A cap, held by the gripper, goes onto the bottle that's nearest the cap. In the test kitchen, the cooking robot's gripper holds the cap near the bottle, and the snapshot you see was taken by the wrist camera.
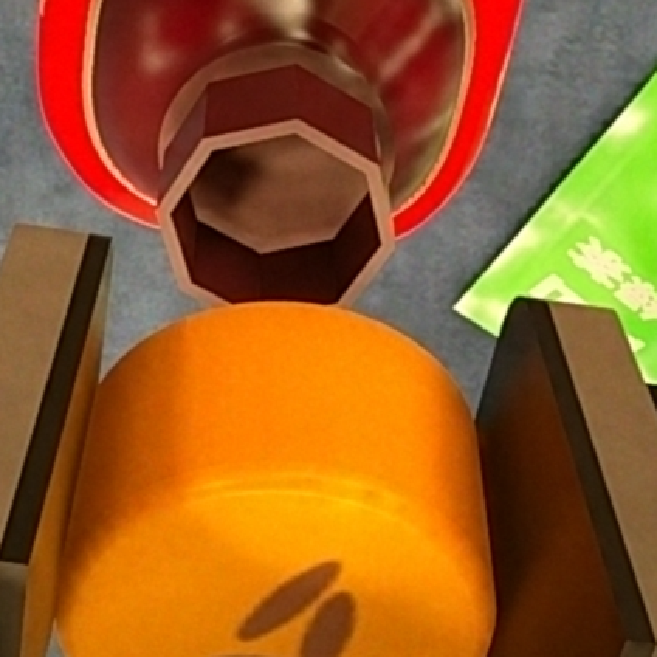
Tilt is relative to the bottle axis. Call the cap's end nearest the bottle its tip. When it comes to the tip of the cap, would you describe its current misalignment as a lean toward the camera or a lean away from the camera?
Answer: Toward
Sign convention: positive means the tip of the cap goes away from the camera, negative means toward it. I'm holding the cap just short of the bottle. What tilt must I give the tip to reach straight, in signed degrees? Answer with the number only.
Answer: 5
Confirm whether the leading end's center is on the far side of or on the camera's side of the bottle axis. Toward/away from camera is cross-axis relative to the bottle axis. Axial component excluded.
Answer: Camera's side
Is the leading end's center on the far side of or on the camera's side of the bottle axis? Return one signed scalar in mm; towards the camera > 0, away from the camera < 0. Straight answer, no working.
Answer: 4.0
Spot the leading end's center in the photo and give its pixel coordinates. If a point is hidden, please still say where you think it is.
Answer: (278, 457)
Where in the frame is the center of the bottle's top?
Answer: (276, 229)
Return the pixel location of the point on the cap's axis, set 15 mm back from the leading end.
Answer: (275, 606)
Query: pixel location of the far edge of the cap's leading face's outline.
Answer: (278, 591)
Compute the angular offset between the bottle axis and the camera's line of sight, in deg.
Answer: 29°
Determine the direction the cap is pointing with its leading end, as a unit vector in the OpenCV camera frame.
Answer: [0.01, -0.61, 0.79]
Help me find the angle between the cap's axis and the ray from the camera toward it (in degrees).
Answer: 43°
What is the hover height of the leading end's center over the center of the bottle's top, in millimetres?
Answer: 43.0 mm
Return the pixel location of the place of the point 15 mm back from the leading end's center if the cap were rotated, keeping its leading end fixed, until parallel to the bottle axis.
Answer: (278, 593)
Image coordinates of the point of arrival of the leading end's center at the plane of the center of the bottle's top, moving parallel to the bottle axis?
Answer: (278, 194)
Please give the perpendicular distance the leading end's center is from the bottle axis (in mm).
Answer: 4.0 mm
